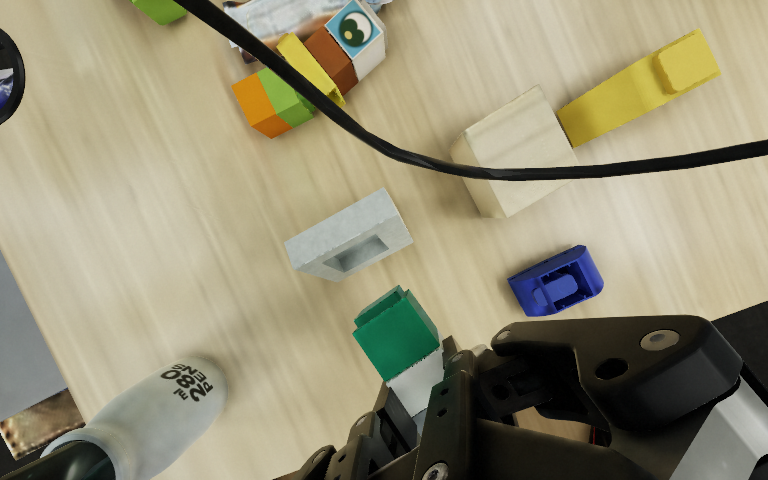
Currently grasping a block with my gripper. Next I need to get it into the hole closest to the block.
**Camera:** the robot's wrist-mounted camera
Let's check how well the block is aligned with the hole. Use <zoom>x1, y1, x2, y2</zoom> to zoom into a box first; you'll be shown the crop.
<zoom>170, 180, 470, 480</zoom>
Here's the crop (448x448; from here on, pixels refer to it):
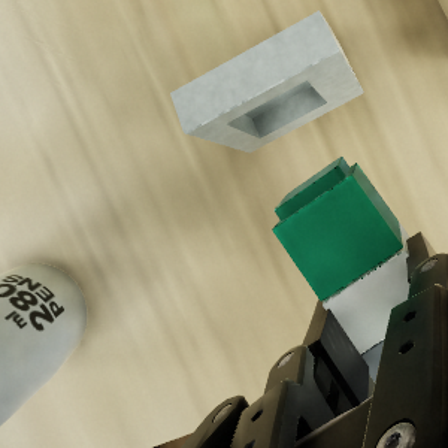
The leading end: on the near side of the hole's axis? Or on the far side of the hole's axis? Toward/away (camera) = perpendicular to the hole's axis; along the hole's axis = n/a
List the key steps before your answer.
Leading end at x=309, y=181, hole at x=280, y=112
Gap along the axis ≈ 33.1 mm
Pushed straight in, it lands at x=275, y=101
Its miss has a component of 12.2 px to the near side
Scale that way ≈ 0.87 px/mm
Offset = 12.2 / 0.87 = 14.0 mm
Answer: near side
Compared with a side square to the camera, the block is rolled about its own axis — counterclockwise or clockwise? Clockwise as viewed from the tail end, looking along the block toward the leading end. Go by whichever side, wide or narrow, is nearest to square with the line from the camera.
counterclockwise
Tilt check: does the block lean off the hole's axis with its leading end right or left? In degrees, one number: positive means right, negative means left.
-11
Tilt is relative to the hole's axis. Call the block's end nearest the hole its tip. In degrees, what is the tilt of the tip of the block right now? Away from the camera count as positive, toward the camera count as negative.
-14°
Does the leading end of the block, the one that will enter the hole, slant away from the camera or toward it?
toward
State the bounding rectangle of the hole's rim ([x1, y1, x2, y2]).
[224, 80, 328, 138]
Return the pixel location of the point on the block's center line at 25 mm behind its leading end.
x=350, y=240
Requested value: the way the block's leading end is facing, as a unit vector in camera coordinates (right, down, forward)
[-0.58, -0.81, 0.09]
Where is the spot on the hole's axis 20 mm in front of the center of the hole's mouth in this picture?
x=299, y=155
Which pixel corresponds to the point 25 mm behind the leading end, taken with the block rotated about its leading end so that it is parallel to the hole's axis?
x=339, y=249
